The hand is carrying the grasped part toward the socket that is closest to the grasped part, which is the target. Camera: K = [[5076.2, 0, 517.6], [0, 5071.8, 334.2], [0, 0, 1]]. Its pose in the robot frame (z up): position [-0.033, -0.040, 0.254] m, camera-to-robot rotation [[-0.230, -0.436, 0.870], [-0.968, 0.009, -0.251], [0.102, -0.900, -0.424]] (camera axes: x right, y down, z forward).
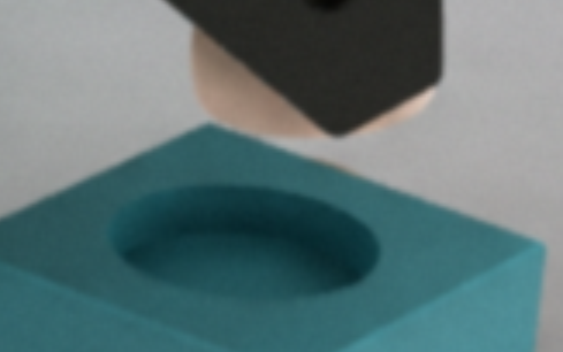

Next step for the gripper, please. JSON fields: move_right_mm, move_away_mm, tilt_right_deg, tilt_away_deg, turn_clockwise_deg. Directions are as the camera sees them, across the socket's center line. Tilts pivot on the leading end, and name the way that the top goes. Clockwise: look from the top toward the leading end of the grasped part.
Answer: {"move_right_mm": -6.4, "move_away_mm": -1.9, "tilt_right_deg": 6, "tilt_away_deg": -2, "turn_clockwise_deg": 0}
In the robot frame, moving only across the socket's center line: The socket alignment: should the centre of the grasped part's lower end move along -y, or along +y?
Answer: +y
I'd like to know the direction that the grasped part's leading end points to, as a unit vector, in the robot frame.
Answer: [-0.07, -0.10, -0.99]
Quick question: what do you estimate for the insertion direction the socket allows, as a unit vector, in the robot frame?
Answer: [0.00, 0.00, -1.00]
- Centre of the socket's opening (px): (244, 240)
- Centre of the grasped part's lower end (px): (315, 101)
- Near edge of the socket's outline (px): (238, 298)
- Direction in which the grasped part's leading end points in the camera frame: [0.01, 0.92, 0.39]
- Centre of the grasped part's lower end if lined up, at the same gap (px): (256, 102)
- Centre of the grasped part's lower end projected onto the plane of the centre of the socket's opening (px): (302, 238)
